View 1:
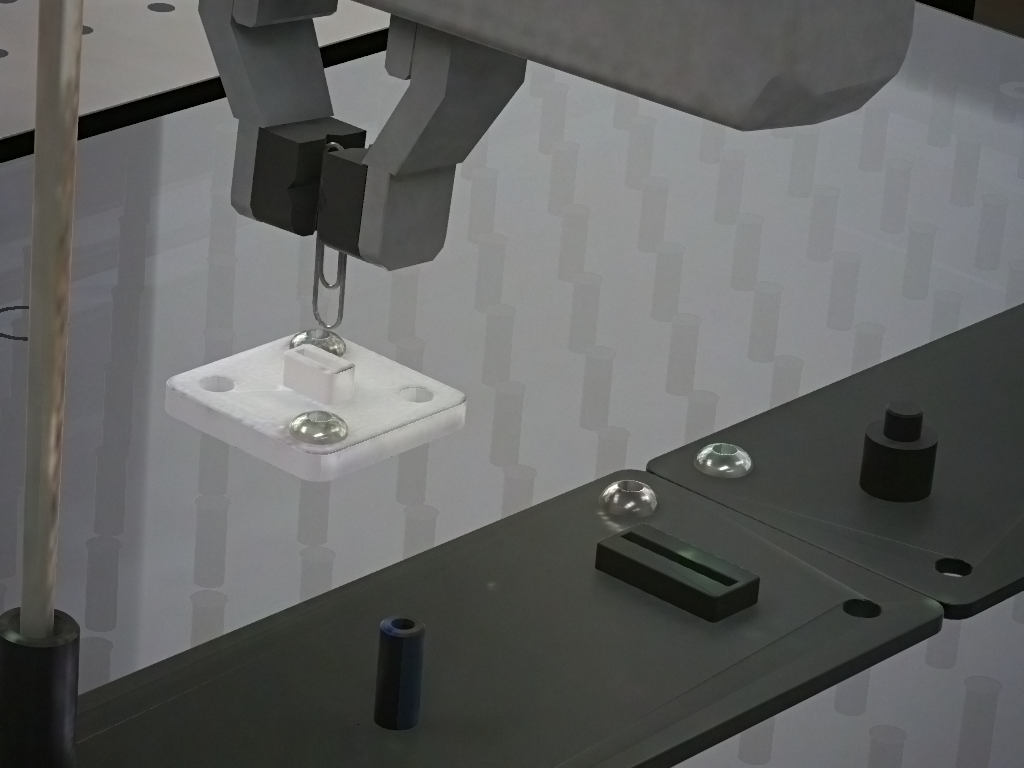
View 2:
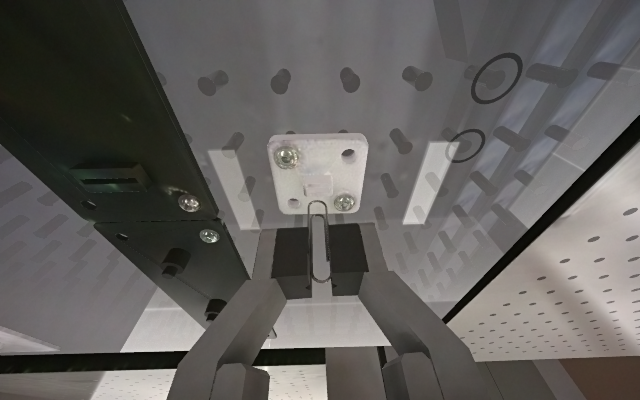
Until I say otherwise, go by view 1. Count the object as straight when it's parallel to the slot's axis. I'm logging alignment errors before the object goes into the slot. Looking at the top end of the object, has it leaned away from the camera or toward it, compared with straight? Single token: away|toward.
away

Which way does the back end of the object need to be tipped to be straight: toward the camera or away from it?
The back end needs to be tipped toward the camera.

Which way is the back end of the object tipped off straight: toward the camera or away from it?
The back end is tipped away from the camera.

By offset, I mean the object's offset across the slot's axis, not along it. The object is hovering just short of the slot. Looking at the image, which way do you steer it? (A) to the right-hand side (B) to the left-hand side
B

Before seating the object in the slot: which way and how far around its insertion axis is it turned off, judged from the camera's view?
clockwise 4°

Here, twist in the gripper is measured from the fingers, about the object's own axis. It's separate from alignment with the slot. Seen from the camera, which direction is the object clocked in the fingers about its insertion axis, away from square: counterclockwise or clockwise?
clockwise

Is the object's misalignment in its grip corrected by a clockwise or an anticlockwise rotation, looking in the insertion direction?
Anticlockwise
